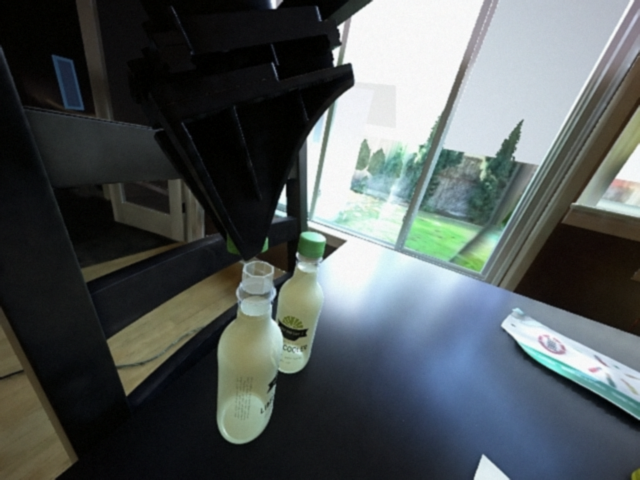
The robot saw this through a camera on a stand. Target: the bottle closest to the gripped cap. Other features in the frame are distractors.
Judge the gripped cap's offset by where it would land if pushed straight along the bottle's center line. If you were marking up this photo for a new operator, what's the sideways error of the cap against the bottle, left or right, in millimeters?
Left, 7.9 mm

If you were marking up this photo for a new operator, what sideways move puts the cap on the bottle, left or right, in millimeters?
Right, 7.9 mm

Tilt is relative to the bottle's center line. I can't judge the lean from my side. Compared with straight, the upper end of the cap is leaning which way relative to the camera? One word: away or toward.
away

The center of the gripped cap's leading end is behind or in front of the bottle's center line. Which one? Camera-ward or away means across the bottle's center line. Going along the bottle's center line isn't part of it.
behind

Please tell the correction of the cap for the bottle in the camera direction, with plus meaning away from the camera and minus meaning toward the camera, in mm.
-10.9 mm

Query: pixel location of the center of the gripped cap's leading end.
[248, 248]

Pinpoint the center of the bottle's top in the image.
[259, 268]

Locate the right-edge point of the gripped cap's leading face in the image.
[267, 248]

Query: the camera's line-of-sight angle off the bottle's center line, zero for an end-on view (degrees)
58

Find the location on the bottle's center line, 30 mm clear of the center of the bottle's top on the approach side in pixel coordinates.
[263, 226]

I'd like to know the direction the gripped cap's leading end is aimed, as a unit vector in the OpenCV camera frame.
[-0.06, 0.96, 0.27]

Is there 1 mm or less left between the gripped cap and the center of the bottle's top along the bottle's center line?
no

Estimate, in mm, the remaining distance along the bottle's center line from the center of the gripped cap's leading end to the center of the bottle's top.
8.7 mm

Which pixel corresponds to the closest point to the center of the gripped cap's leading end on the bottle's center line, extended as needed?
[260, 257]

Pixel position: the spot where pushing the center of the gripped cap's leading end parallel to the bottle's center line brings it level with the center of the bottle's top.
[247, 259]
